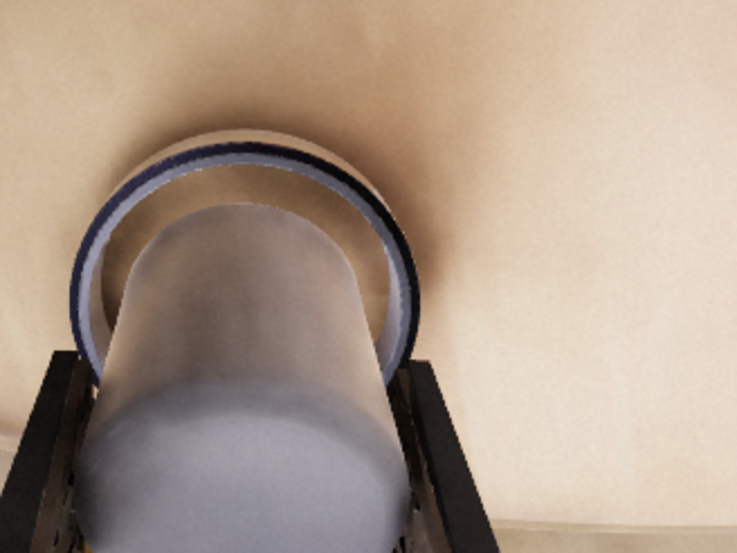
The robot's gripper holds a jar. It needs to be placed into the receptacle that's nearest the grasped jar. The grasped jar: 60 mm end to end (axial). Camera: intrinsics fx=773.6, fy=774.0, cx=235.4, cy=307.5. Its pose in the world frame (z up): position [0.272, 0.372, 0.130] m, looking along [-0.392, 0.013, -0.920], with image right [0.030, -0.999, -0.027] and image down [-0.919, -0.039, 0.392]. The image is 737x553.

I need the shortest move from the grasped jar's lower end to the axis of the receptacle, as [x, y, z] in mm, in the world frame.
[-6.0, -0.5, 0.0]

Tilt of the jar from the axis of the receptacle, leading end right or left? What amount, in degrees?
Left, 1°

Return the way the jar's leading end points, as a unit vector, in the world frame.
[0.17, 0.02, -0.98]

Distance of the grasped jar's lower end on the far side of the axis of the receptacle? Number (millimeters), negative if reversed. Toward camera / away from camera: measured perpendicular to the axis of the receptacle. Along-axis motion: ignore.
-6.0

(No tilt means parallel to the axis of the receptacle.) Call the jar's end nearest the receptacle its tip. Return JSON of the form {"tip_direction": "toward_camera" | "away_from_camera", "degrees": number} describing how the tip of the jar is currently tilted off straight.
{"tip_direction": "toward_camera", "degrees": 10}

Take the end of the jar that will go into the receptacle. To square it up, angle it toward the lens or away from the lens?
Away from the lens
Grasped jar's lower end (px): (241, 306)
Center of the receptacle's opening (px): (243, 318)
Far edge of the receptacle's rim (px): (237, 450)
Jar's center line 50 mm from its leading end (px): (241, 475)
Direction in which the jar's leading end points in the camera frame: [0.01, -0.55, 0.84]
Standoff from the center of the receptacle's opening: 7.3 mm
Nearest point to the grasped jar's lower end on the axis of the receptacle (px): (243, 331)
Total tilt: 10°
